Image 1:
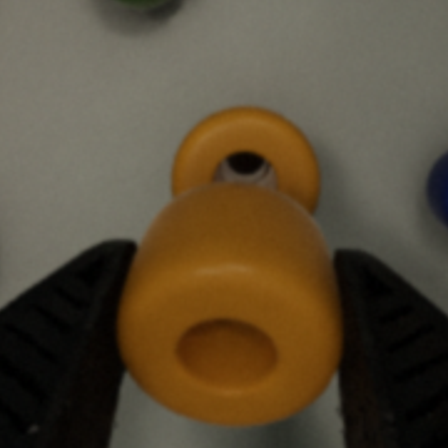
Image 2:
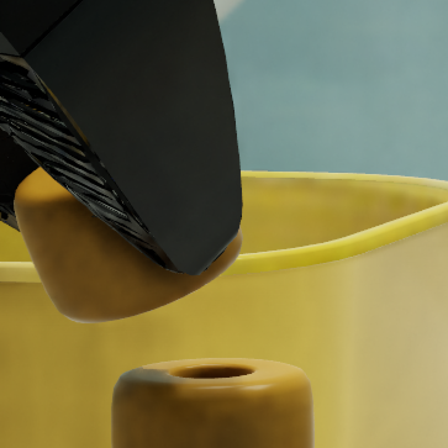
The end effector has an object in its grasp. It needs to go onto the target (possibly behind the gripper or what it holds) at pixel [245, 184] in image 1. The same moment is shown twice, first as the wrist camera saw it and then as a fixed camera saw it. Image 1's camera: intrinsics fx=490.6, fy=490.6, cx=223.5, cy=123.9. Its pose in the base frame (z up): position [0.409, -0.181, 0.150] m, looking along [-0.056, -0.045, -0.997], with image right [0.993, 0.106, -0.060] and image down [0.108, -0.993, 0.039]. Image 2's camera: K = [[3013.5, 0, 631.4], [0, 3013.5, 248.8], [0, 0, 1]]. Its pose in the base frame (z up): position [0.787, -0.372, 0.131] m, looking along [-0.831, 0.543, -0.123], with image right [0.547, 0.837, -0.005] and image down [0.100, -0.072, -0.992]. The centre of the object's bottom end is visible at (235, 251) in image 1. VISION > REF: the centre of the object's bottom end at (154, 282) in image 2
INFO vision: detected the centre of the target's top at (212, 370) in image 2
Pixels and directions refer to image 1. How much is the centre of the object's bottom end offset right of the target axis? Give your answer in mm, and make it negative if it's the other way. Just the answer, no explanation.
-1.2
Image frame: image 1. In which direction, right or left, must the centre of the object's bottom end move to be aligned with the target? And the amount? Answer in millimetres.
1.2 mm right
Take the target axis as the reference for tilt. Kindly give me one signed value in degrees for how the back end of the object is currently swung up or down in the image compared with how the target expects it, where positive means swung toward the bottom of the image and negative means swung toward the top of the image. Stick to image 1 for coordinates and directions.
+22°
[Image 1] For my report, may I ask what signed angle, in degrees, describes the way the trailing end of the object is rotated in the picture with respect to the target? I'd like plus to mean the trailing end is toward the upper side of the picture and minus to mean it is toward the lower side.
-22°
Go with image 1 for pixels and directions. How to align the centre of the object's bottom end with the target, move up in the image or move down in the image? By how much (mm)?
8.1 mm up
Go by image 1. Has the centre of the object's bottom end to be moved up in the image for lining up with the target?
yes
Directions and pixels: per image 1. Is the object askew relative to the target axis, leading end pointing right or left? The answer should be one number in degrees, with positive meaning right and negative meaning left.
1
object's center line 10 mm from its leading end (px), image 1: (231, 300)
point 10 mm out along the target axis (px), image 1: (243, 195)
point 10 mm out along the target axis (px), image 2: (210, 299)
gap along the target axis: 12.9 mm
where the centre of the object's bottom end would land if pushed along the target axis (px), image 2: (156, 375)
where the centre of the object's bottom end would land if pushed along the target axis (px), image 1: (238, 230)
